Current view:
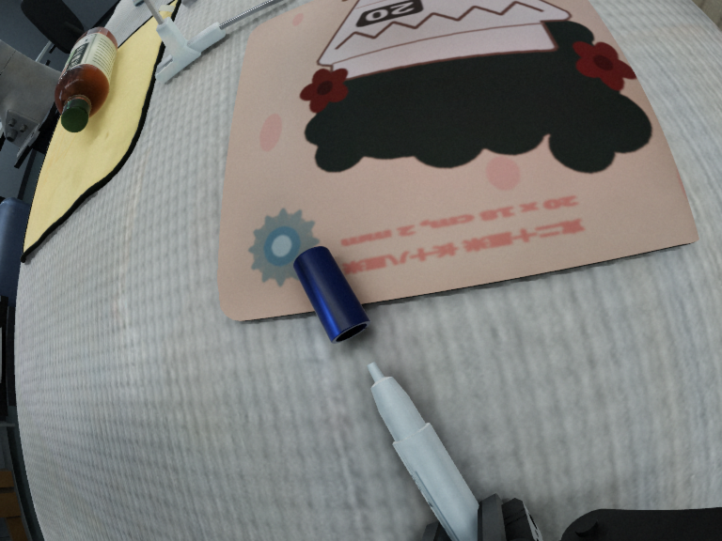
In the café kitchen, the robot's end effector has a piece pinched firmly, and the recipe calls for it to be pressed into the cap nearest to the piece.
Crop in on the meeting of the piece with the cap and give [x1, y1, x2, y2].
[300, 280, 470, 450]
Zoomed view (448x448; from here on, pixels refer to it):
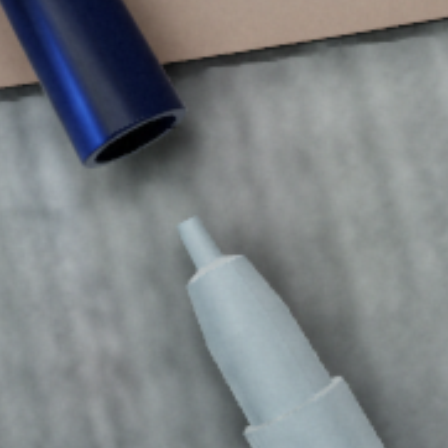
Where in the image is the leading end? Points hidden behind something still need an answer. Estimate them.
[186, 221]
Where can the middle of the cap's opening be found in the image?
[135, 139]
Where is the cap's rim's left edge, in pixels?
[95, 161]
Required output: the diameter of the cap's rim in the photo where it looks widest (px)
93
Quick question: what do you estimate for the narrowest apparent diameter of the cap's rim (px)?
20
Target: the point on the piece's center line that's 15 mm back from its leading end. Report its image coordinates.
[246, 325]
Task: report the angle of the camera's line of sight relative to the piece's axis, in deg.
83
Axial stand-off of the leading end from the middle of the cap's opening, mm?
12 mm
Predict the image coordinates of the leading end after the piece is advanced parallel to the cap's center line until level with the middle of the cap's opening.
[141, 140]
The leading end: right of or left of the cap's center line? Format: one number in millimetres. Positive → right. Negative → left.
0
